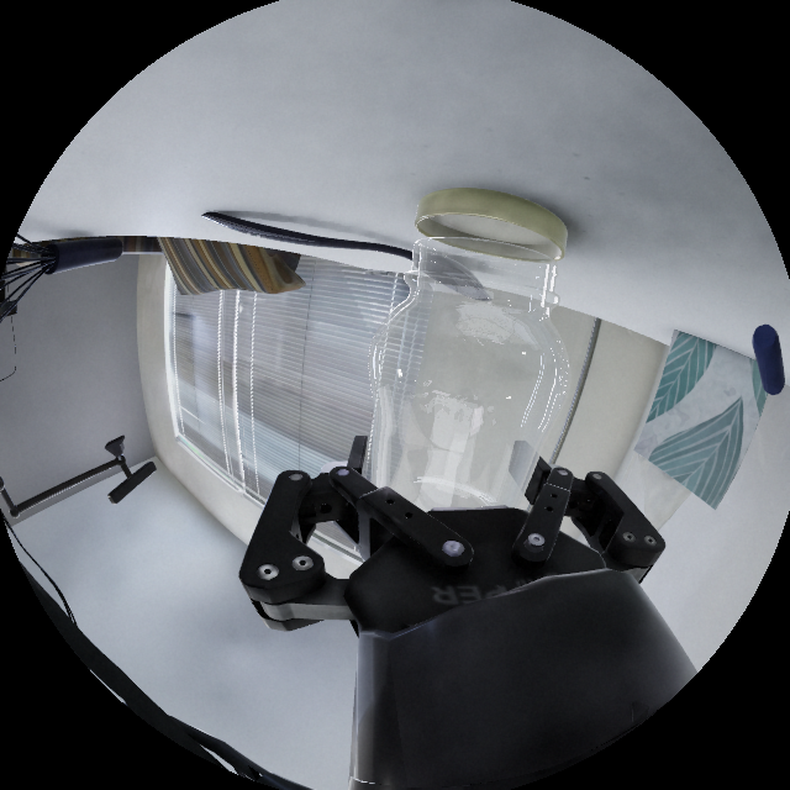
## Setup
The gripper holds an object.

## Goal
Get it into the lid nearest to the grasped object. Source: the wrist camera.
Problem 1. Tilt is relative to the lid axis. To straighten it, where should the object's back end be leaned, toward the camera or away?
It should be leaned toward the camera.
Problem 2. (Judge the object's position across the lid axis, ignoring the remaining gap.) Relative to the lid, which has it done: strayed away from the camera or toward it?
toward
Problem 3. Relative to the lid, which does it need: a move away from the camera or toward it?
away
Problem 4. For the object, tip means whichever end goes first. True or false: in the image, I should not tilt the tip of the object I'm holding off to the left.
True
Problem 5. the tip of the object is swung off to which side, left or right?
left
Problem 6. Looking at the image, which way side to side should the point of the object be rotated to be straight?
Right
